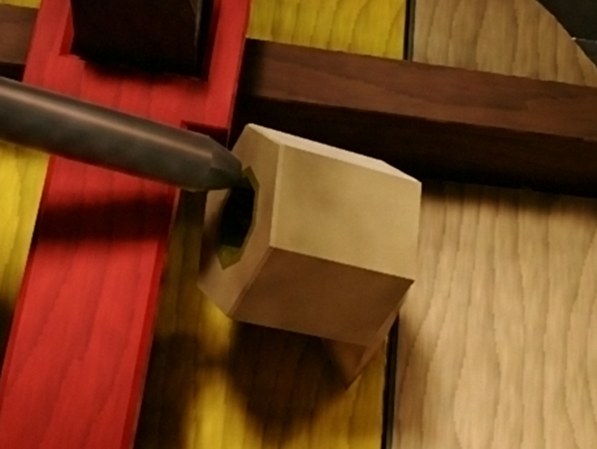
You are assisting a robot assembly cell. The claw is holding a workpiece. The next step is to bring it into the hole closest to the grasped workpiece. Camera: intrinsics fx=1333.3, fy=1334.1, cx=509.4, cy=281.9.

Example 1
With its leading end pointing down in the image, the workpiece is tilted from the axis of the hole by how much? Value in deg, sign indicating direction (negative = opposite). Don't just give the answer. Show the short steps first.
Leading end at (236, 173)
20 mm back along its center line: (88, 133)
If it were straight, that would be at (87, 134)
The difference has a component of 1.6 px up in the image
At about 8.06 px/mm, that's 1.6 / 8.06 = 0.2 mm
Its tail end leans asin(0.2 / 20) = 1° that way, so its leading end points down in the image
Answer: 1
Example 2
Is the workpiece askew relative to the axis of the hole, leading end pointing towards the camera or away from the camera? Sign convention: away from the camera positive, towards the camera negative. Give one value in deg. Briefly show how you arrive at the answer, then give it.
If it were straight, the workpiece would be seen about 70° from end-on
It's seen about 69° from end-on
Its tail end leans 70 - 69 = 1° towards the camera, so its leading end points away from the camera
Answer: 1
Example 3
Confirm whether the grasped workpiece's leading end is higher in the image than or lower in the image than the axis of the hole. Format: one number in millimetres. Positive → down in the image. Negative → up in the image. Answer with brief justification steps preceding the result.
Leading end at (236, 173), hole at (236, 218)
Gap along the axis ≈ 1.7 mm
Pushed straight in, it lands at (248, 176)
Its miss has a component of 43.0 px up in the image
Scale that way ≈ 7.51 px/mm
Offset = 43.0 / 7.51 = 5.7 mm
Answer: -5.7
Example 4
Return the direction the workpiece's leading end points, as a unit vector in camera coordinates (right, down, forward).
[0.81, 0.21, 0.55]
